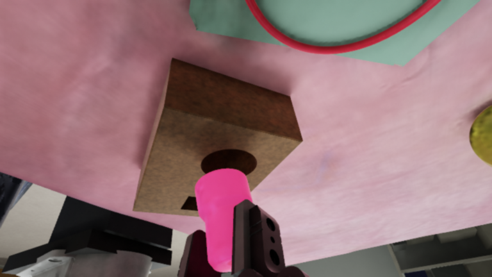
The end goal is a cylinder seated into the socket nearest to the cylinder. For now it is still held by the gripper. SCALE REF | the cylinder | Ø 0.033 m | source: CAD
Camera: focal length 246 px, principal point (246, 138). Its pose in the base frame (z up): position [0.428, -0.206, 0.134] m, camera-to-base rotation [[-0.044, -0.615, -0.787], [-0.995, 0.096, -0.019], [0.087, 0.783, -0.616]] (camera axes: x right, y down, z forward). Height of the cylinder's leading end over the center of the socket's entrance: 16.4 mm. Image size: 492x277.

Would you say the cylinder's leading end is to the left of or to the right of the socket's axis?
Left
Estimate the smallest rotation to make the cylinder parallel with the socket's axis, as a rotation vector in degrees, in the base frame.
[-9, -4, 0]
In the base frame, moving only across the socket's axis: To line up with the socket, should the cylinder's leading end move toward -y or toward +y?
-y
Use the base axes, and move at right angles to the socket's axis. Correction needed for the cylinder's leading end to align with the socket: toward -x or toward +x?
-x
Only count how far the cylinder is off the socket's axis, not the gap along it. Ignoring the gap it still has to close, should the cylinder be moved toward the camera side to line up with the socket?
No
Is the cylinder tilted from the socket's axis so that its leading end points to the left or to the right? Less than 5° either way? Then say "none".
Left
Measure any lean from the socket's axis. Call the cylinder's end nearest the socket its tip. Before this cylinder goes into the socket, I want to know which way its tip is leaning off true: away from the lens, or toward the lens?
Away from the lens
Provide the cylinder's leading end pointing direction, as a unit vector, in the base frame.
[-0.06, 0.16, -0.99]
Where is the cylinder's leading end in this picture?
(220, 182)
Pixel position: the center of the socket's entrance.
(229, 165)
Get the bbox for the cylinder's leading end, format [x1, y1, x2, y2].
[194, 167, 245, 196]
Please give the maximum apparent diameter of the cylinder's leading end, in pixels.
52
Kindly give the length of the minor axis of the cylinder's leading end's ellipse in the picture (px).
28
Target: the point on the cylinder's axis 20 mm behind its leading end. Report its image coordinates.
(226, 211)
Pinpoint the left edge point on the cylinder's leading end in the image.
(194, 187)
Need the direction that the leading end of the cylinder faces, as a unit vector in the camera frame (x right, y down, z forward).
[-0.24, -0.72, 0.65]
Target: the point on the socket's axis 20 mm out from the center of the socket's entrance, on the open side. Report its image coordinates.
(230, 192)
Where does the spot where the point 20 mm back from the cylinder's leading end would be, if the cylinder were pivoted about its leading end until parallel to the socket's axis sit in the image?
(221, 213)
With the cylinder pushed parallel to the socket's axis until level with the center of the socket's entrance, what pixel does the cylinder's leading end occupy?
(220, 161)
